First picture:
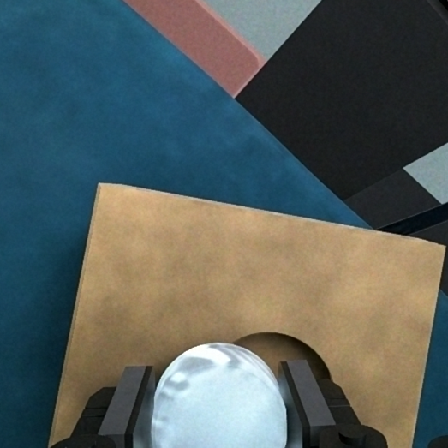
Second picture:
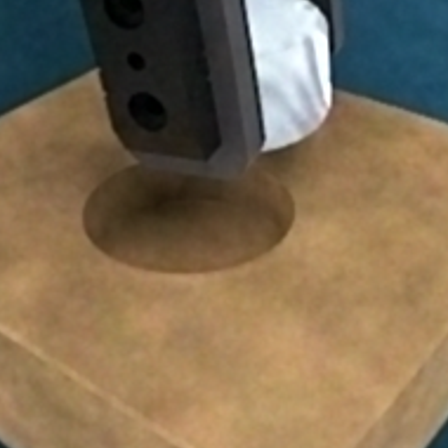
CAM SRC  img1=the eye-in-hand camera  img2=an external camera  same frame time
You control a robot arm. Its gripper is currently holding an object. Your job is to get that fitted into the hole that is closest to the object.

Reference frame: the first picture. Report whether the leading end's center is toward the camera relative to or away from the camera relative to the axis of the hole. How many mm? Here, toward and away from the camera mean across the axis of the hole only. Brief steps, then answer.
The first picture: leading end at (218, 405), hole at (268, 399)
The second picture: leading end at (238, 104), hole at (187, 208)
Let g be the gap along the axis, d the offset away from the first picture's camera, and s the offset to the right in the first picture
s ≈ -13.3 mm
In the first picture it looks 0.8 mm out along the axis: 0.33 g + 0.94 d + 0.11 s = 0.8
In the second picture it looks 17.6 mm out along the axis: 0.84 g + 0.3 d - 0.45 s = 17.6
Solving: g = 14.8 mm, d = -2.8 mm
Answer: Toward, 2.8 mm
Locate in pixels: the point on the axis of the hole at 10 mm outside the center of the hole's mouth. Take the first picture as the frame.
(269, 412)
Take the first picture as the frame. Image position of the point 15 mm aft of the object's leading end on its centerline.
(217, 429)
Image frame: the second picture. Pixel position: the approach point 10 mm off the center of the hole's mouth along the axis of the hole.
(185, 158)
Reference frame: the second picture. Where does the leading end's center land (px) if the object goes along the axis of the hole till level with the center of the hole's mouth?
(239, 177)
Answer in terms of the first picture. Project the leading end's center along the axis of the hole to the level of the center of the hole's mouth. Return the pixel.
(221, 386)
